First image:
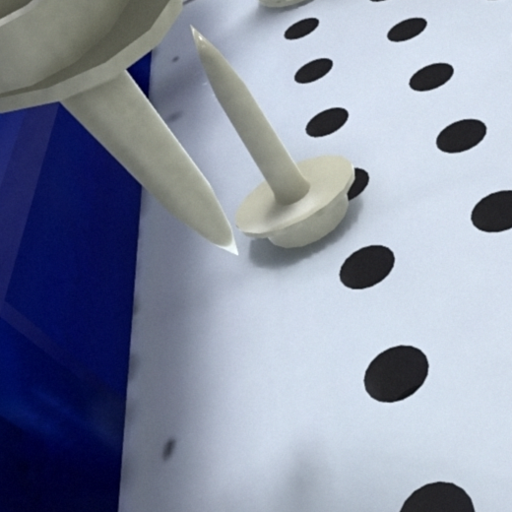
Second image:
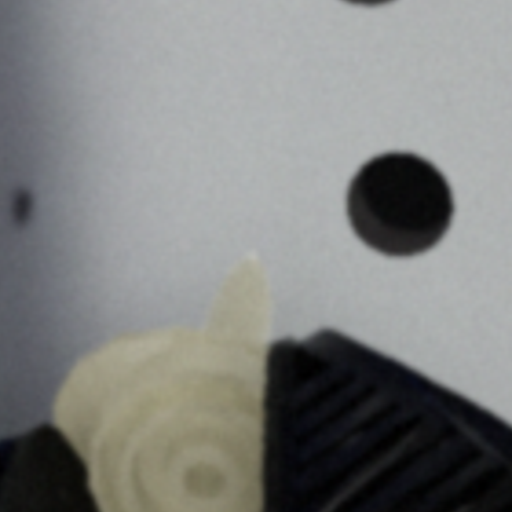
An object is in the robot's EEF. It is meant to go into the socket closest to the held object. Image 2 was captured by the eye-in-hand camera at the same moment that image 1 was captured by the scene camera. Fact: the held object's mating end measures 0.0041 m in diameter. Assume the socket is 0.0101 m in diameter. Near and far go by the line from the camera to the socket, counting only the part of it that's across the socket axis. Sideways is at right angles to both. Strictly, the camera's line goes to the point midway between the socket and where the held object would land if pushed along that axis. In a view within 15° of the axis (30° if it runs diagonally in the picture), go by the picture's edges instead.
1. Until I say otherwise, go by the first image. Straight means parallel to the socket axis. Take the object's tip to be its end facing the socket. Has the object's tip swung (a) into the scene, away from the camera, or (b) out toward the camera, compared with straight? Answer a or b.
a
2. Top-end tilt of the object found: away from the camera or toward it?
The top end is tilted 13° toward the camera.
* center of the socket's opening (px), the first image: (396, 373)
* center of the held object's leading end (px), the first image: (238, 255)
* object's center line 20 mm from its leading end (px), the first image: (139, 139)
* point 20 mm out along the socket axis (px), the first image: (340, 284)
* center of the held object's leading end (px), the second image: (254, 250)
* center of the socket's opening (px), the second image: (399, 204)
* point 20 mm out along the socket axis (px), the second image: (375, 249)
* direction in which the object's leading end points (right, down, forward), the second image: [0.14, -0.32, 0.94]
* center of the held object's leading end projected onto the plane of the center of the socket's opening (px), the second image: (301, 187)
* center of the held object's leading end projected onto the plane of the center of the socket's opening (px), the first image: (336, 383)
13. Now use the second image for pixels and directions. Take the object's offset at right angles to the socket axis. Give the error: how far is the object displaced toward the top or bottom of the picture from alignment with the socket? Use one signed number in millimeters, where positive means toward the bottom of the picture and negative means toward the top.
-1.3 mm
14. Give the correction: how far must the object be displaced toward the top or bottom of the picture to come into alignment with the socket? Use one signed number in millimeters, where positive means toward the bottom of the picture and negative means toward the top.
+1.3 mm
